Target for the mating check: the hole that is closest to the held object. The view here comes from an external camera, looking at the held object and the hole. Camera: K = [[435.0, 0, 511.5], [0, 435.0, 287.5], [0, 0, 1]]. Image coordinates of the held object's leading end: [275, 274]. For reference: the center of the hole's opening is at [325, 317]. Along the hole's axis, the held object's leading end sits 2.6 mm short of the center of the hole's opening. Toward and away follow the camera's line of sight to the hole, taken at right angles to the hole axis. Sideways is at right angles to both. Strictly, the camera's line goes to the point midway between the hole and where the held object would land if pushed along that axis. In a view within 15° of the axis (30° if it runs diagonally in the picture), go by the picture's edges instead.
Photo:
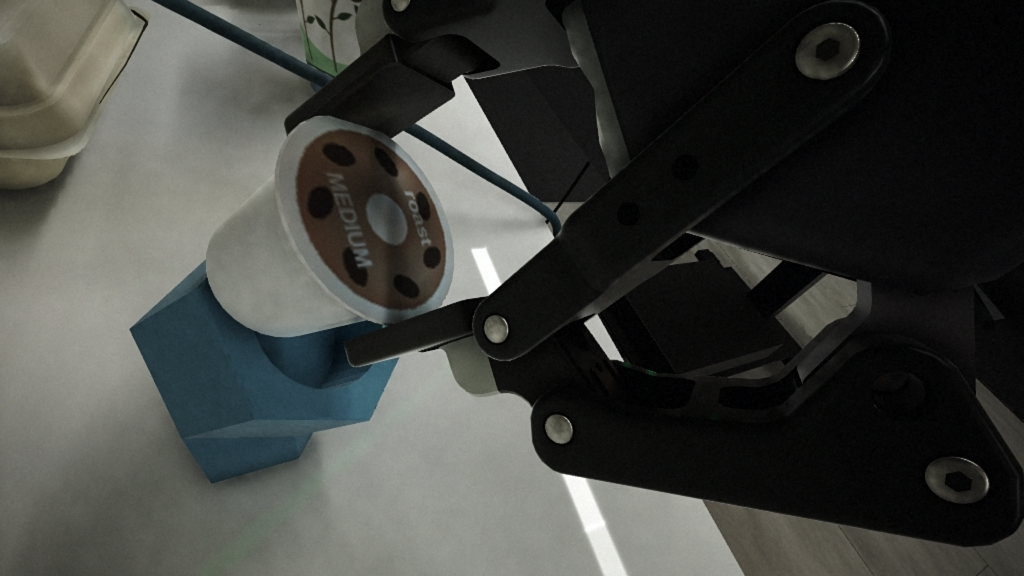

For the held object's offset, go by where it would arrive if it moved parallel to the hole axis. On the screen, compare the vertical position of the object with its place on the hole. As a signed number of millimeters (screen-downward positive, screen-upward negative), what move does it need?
+17 mm
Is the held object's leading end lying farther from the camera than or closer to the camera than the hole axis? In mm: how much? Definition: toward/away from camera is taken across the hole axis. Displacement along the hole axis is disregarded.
closer, 10 mm
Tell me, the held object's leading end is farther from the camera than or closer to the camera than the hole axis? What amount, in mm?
closer, 10 mm
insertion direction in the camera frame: [-0.83, 0.29, 0.49]
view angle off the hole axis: 38 degrees
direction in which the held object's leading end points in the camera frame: [-0.83, 0.28, 0.47]
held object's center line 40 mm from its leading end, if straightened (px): [369, 223]
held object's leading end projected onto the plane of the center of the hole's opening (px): [270, 277]
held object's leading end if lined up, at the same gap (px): [330, 314]
